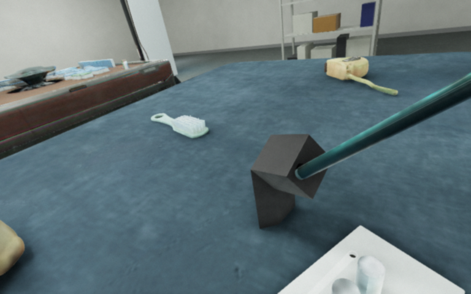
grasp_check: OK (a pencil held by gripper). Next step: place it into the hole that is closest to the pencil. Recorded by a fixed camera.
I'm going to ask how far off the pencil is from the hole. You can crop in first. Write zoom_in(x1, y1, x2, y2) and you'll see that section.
zoom_in(260, 120, 360, 220)
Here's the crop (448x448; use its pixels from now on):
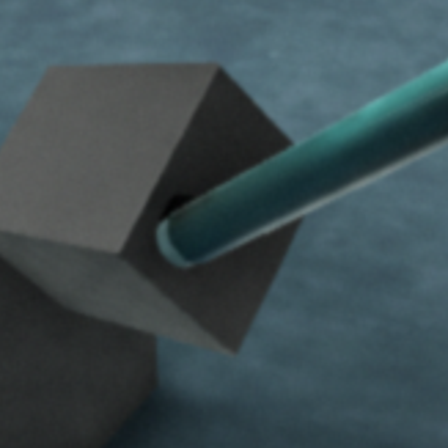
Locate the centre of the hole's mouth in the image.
(182, 223)
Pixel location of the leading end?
(172, 245)
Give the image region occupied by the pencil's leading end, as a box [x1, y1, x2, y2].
[152, 221, 191, 269]
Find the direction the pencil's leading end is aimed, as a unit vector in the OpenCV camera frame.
[-0.49, 0.45, 0.75]
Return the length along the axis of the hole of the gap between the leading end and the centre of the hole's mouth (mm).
2.3 mm
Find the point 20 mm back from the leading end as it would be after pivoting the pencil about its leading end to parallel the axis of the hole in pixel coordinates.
(302, 268)
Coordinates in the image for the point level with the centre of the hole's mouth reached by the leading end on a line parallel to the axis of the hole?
(159, 243)
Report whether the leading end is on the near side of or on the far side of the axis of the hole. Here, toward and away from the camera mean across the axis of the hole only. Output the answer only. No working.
near side
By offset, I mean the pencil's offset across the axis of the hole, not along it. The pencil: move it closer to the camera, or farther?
Farther
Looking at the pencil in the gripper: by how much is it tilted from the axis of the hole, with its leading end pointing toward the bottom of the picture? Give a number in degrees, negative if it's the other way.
+28.3
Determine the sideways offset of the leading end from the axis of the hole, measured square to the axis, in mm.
4.7 mm
